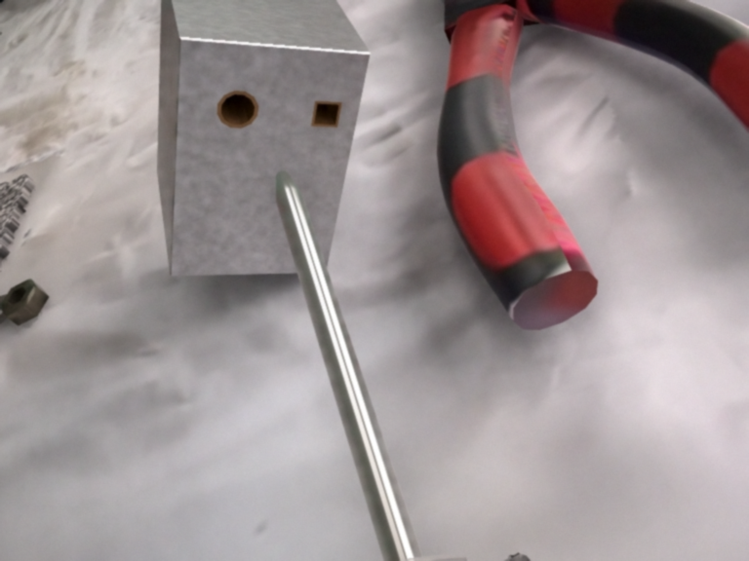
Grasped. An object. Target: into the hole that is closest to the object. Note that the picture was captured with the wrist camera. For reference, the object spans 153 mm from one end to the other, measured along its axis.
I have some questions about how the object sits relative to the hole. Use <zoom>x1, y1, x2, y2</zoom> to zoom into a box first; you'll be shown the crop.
<zoom>170, 10, 450, 290</zoom>
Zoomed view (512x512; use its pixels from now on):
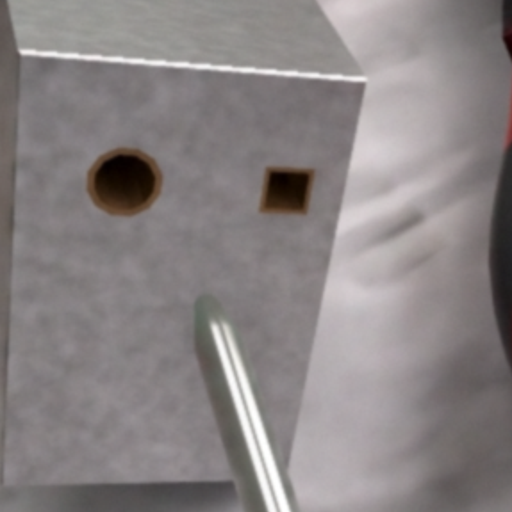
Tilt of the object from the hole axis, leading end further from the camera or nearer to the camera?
Nearer
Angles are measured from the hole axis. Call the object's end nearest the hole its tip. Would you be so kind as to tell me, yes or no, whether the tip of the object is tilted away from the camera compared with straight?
No
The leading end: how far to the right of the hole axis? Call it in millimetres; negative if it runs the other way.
4.3
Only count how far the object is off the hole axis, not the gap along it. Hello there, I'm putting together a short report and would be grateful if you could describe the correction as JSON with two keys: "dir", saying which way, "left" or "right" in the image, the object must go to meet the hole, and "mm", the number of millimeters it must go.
{"dir": "left", "mm": 4.3}
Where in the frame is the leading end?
[205, 302]
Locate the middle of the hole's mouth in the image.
[124, 182]
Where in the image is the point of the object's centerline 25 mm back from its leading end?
[263, 485]
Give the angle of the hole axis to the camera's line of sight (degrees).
29°
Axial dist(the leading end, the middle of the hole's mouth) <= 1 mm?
No
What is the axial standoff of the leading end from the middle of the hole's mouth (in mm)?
28.5 mm
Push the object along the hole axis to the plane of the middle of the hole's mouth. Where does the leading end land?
[160, 172]
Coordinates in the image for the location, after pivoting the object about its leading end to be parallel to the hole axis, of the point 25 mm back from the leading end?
[258, 453]
